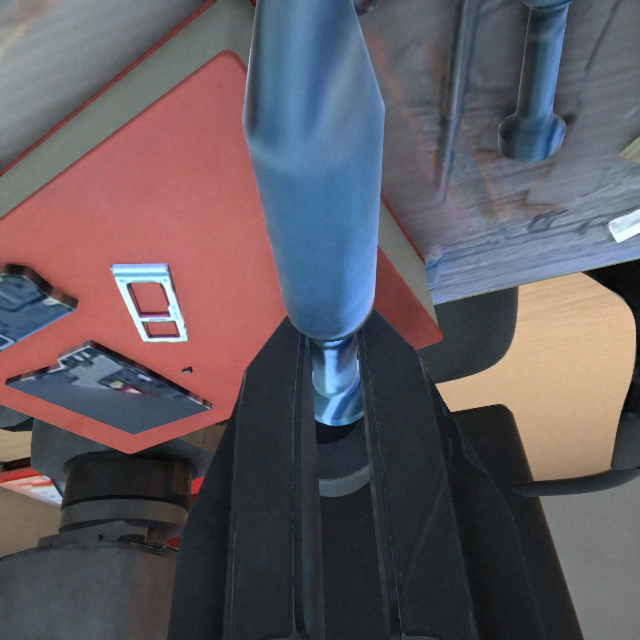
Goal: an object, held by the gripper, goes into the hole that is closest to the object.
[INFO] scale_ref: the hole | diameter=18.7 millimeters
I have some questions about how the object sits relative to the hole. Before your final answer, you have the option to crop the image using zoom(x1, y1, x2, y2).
zoom(170, 190, 490, 510)
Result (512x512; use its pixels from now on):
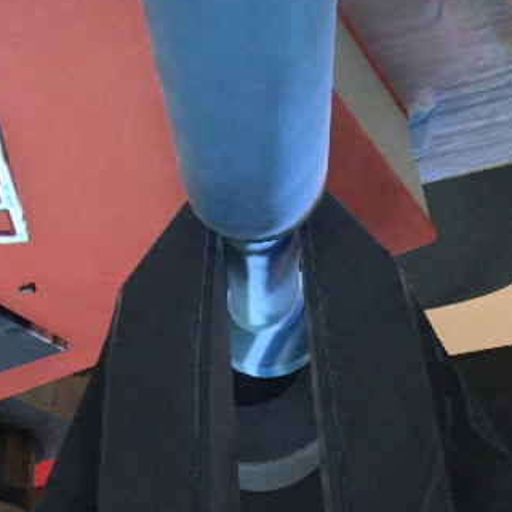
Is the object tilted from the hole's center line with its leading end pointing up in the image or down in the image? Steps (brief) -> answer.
Leading end at (266, 319)
50 mm back along its center line: (255, 111)
If it were straight, that would be at (250, 165)
The difference has a component of 55.7 px up in the image
At about 10.13 px/mm, that's 55.7 / 10.13 = 5.5 mm
Its back end leans asin(5.5 / 50) = 6° that way, so its leading end points down in the image
So: Down
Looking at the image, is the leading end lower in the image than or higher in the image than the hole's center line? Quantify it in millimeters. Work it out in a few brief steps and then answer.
Leading end at (266, 319), hole at (244, 341)
Gap along the axis ≈ 2.3 mm
Pushed straight in, it lands at (267, 323)
Its miss has a component of 17.6 px up in the image
Scale that way ≈ 6.71 px/mm
Offset = 17.6 / 6.71 = 2.6 mm
So: Higher, 2.6 mm
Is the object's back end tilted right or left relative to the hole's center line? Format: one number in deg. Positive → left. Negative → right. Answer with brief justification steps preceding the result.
Leading end at (266, 319)
50 mm back along its center line: (255, 111)
If it were straight, that would be at (250, 165)
The difference has a component of 5.4 px right
At about 11.44 px/mm, that's 5.4 / 11.44 = 0.5 mm
Its back end leans asin(0.5 / 50) = 1° that way, so its leading end points left
So: -1
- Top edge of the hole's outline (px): (244, 279)
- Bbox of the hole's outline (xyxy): [180, 279, 309, 406]
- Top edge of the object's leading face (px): (266, 264)
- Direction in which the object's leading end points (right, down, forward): [0.05, 0.49, 0.87]
